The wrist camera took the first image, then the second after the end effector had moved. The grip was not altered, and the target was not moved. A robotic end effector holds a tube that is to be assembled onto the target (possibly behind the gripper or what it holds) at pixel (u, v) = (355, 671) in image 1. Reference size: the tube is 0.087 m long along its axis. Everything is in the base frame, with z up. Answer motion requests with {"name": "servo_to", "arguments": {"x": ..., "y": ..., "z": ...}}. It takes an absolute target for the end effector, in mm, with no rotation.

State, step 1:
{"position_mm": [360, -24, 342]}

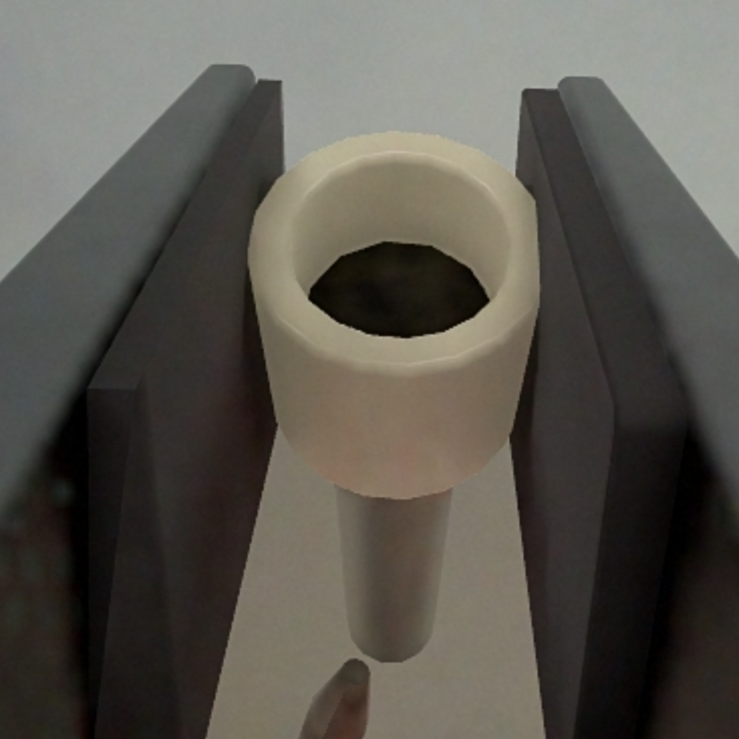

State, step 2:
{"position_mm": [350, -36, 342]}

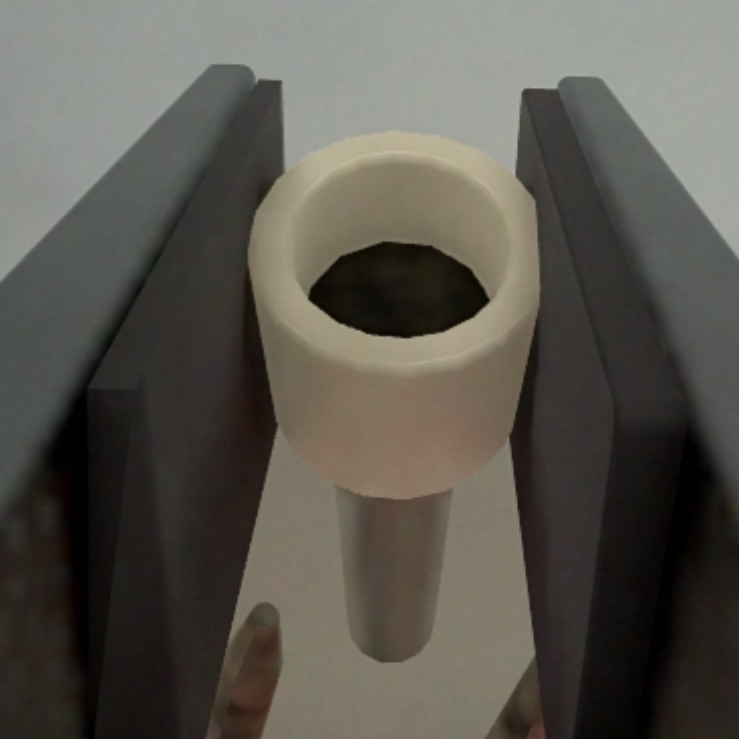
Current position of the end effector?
[350, -36, 342]
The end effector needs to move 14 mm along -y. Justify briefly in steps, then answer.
Now at [350, -36, 342]
Move by [0, -14, 0]
x: 350 + 0 = 350
y: -36 - 14 = -50
z: 342 + 0 = 342
Answer: {"name": "servo_to", "arguments": {"x": 350, "y": -50, "z": 342}}
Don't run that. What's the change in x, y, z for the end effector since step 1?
[-10, -12, 0]
